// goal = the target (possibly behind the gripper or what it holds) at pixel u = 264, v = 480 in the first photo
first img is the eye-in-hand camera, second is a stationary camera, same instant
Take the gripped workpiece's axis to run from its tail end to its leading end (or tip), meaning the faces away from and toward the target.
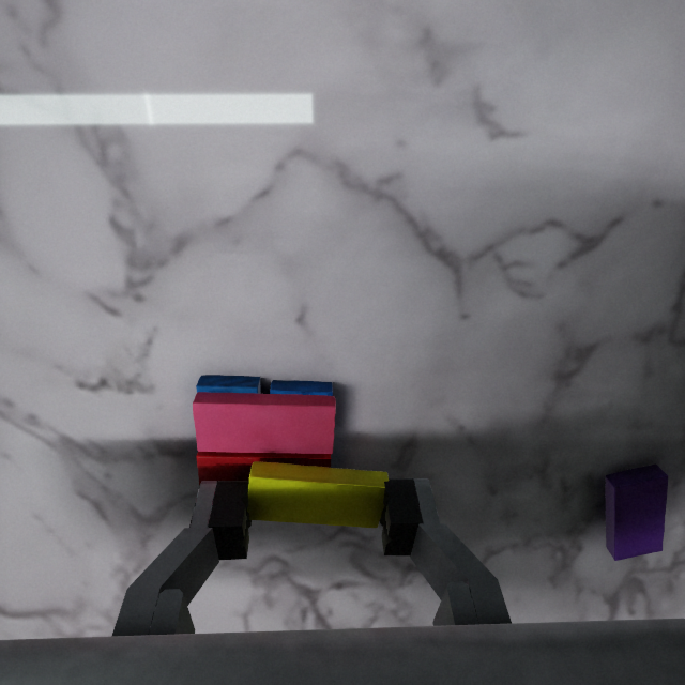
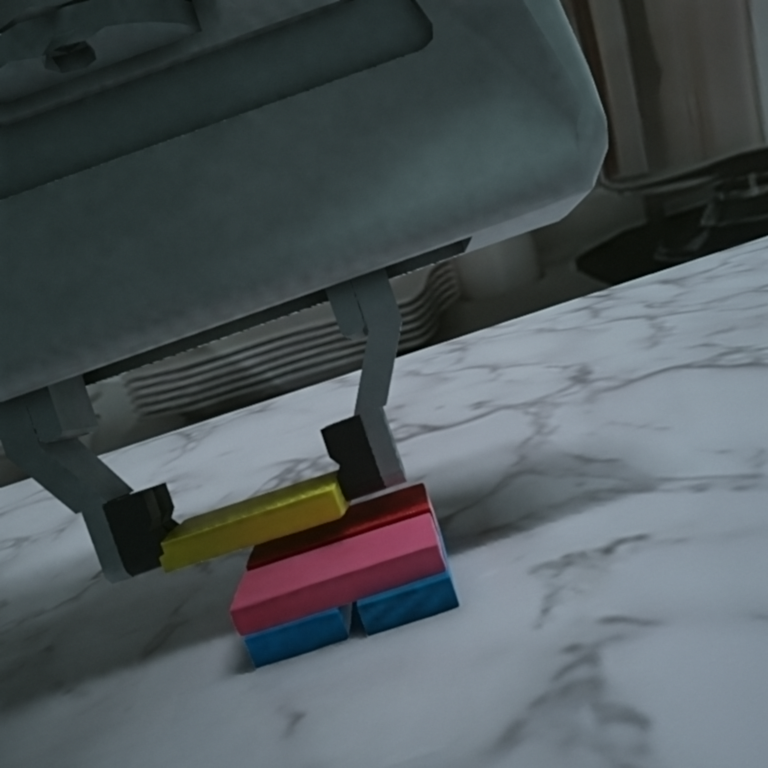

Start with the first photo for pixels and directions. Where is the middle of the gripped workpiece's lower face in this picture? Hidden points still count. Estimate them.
[317, 487]
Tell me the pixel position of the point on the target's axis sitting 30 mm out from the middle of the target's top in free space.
[252, 561]
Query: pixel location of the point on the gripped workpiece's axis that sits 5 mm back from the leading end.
[317, 499]
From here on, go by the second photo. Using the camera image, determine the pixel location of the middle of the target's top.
[338, 521]
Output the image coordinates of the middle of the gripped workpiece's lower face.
[263, 532]
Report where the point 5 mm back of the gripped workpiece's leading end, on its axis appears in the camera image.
[256, 512]
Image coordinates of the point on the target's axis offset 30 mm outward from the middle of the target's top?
[295, 400]
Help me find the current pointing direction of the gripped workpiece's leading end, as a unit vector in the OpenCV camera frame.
[0.33, 0.94, 0.09]
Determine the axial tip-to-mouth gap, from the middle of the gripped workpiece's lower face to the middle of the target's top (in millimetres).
3
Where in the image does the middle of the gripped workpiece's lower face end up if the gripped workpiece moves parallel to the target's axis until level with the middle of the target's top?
[268, 545]
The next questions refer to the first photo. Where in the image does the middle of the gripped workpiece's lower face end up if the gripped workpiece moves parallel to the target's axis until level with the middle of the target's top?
[317, 479]
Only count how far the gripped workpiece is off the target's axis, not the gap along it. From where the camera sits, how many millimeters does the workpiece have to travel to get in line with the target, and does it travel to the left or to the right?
17 mm, to the left
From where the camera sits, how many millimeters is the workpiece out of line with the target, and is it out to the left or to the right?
17 mm, to the right
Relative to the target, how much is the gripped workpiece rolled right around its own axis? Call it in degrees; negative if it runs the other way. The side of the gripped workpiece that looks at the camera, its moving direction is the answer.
+6
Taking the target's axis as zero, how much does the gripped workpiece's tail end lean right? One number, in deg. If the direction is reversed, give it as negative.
+1
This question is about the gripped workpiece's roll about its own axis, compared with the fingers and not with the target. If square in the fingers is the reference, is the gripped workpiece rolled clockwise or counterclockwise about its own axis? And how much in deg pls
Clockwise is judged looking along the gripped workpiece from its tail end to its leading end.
7° clockwise
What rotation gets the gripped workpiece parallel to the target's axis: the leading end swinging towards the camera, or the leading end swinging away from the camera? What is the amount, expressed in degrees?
4° away
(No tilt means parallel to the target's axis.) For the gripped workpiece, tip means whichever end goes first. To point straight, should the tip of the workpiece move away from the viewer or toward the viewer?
away
